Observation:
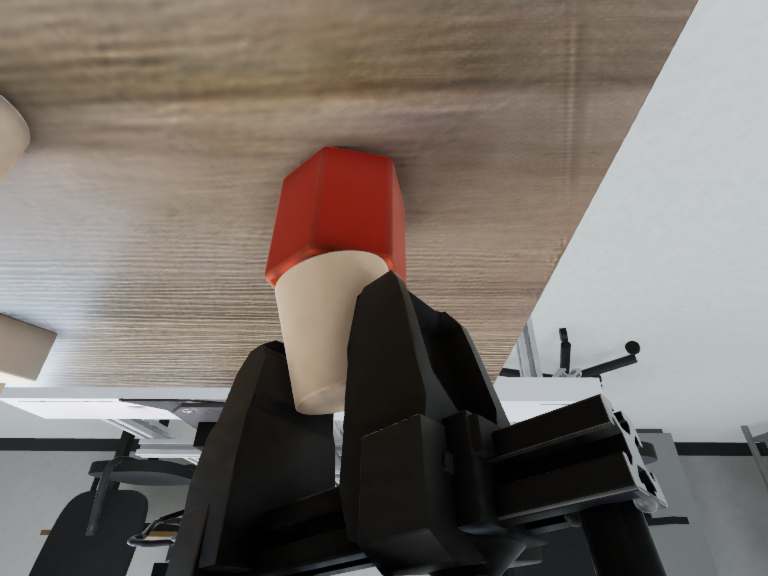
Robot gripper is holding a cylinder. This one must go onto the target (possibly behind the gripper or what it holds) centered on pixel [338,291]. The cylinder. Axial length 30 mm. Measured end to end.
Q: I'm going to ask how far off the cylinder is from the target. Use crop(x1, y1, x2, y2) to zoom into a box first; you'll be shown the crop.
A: crop(190, 120, 500, 430)
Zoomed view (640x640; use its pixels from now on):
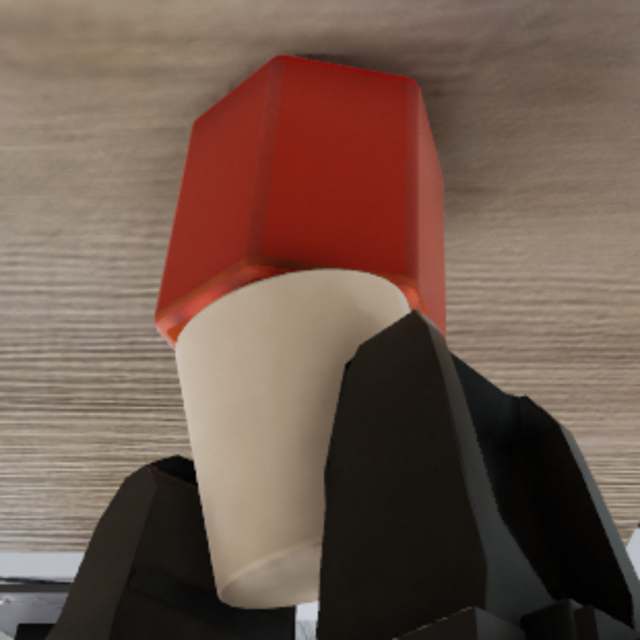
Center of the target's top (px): (306, 353)
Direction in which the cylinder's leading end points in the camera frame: [-0.26, -0.87, 0.42]
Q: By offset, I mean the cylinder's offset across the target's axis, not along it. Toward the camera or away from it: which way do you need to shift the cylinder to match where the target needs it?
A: Away
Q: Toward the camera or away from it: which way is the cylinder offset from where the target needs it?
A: Toward
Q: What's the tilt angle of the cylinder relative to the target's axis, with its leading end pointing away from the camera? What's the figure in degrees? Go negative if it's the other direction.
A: -4
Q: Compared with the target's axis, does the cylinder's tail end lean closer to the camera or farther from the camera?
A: Farther
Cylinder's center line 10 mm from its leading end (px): (311, 405)
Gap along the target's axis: 6.6 mm
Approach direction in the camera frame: [0.01, -0.84, 0.54]
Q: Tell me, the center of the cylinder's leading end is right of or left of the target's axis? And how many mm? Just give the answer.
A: 1.9 mm left
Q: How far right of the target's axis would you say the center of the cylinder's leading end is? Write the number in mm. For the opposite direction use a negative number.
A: -1.9
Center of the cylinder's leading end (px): (294, 332)
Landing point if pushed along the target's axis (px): (298, 288)
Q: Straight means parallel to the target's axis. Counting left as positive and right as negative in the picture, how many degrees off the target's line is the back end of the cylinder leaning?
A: -16°
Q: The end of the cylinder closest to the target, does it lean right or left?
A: It leans left.
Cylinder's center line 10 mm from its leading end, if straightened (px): (287, 403)
